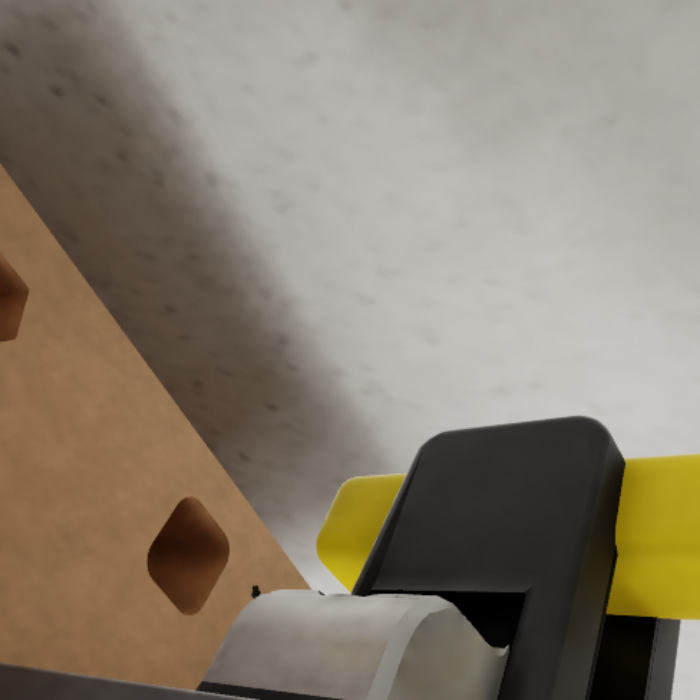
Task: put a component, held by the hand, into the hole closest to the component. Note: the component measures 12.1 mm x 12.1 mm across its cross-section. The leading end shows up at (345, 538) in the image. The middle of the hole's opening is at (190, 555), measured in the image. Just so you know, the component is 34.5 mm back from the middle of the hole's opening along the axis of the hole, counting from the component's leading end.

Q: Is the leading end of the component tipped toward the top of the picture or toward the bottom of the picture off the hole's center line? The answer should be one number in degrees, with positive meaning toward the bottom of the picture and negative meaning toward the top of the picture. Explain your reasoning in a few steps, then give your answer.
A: Leading end at (345, 538)
30 mm back along its center line: (575, 537)
If it were straight, that would be at (586, 534)
The difference has a component of 3.1 px toward the bottom of the picture
At about 10.36 px/mm, that's 3.1 / 10.36 = 0.3 mm
Its back end leans asin(0.3 / 30) = 1° that way, so its leading end points toward the top of the picture
Answer: -1
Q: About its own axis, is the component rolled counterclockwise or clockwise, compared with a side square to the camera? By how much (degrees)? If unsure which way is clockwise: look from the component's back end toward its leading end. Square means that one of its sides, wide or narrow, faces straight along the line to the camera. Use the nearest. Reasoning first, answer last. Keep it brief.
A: Across its leading end, its midline runs from (328, 579) to (361, 500)
Square to the camera, that would run from (345, 587) to (345, 491)
So it's rolled about 35° clockwise
Answer: 35 degrees clockwise
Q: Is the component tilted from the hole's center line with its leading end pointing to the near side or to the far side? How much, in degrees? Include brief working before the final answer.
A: Leading end at (345, 538)
30 mm back along its center line: (575, 537)
If it were straight, that would be at (586, 534)
The difference has a component of 10.0 px to the near side
At about 3.34 px/mm, that's 10.0 / 3.34 = 3.0 mm
Its back end leans asin(3.0 / 30) = 6° that way, so its leading end points to the far side
Answer: 6 degrees to the far side
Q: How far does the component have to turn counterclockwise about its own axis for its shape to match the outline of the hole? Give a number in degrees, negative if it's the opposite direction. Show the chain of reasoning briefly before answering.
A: Across its leading end, its midline runs from (328, 579) to (361, 500)
Matched to the hole, that would run from (326, 577) to (363, 502)
So it's rolled about 5° counterclockwise
Answer: -5
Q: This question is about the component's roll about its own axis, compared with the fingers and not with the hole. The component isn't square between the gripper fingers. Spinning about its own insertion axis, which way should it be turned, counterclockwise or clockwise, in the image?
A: clockwise
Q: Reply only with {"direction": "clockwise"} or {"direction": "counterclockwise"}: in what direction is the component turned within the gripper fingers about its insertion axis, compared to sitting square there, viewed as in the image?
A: {"direction": "counterclockwise"}
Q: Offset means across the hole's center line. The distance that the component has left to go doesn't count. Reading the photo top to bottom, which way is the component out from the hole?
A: Toward the top
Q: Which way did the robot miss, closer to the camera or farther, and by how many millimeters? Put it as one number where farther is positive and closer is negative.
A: -8.2 mm
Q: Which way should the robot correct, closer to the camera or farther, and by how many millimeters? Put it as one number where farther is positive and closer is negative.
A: +8.2 mm
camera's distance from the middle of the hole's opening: 13.1 cm
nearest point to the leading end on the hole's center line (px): (381, 554)
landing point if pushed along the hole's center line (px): (150, 541)
